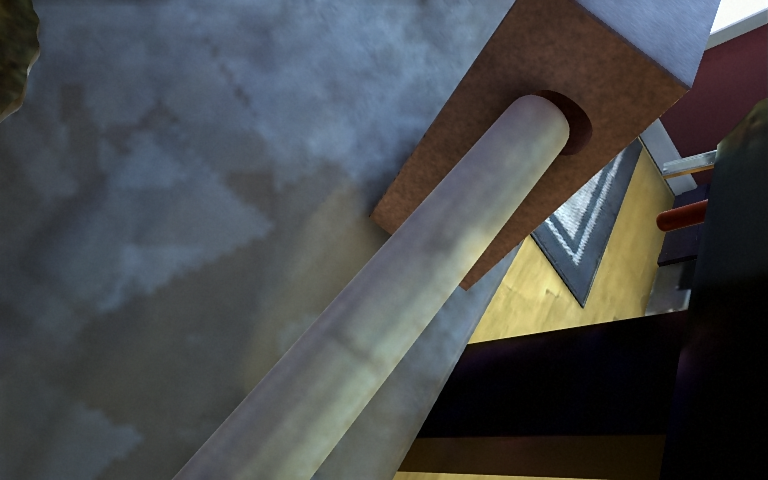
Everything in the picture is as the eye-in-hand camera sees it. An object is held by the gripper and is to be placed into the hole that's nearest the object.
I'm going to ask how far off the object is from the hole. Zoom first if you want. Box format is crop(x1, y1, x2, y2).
crop(400, 10, 610, 220)
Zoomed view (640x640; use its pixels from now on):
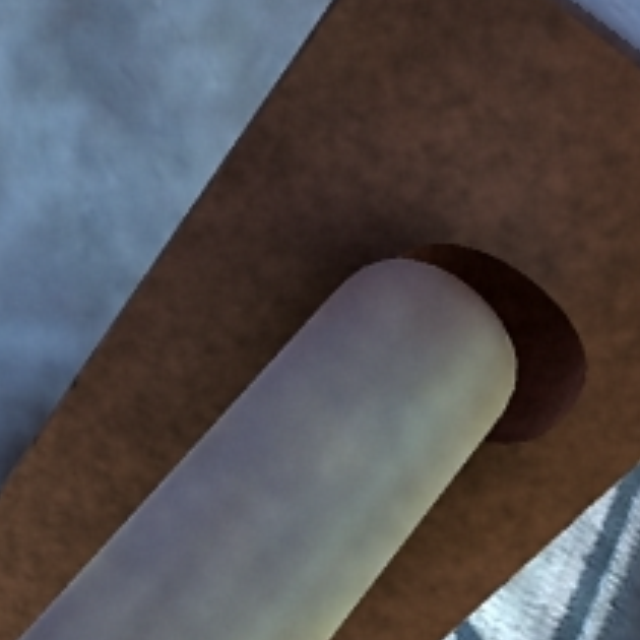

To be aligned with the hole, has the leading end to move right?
yes

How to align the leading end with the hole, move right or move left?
right

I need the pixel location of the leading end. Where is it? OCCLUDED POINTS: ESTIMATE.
(447, 316)

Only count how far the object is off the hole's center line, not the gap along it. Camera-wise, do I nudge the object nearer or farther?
farther

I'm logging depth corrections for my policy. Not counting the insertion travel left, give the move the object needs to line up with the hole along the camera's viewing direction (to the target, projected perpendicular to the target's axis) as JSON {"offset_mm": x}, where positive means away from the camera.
{"offset_mm": 1.9}

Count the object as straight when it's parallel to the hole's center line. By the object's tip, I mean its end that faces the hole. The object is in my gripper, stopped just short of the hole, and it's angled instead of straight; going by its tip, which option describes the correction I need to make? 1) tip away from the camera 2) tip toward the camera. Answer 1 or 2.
1

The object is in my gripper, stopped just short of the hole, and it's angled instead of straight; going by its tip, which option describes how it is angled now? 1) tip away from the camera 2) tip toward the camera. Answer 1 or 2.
2

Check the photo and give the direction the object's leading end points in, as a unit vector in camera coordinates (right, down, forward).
[0.58, -0.64, 0.51]

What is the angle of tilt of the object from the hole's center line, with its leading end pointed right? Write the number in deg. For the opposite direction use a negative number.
6

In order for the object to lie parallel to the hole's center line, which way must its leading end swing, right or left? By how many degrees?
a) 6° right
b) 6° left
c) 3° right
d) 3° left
b

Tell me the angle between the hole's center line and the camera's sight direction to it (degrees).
34

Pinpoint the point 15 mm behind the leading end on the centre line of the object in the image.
(317, 475)

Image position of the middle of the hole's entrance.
(472, 346)
